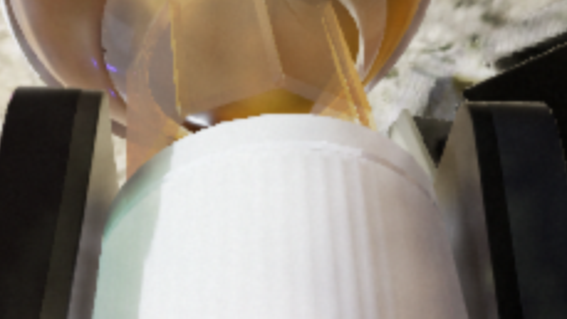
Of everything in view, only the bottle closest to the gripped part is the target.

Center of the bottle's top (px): (264, 189)
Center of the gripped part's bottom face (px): (274, 240)
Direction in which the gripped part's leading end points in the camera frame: [-0.14, -0.56, 0.82]
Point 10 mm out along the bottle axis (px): (279, 261)
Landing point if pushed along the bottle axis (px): (264, 188)
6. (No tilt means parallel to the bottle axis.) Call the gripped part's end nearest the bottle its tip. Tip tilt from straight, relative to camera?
7.8° toward the camera.
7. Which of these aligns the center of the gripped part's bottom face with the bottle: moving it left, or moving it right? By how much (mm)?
0.0 mm
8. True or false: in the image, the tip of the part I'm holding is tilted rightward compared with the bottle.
True
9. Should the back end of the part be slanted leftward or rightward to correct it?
It should be slanted rightward.
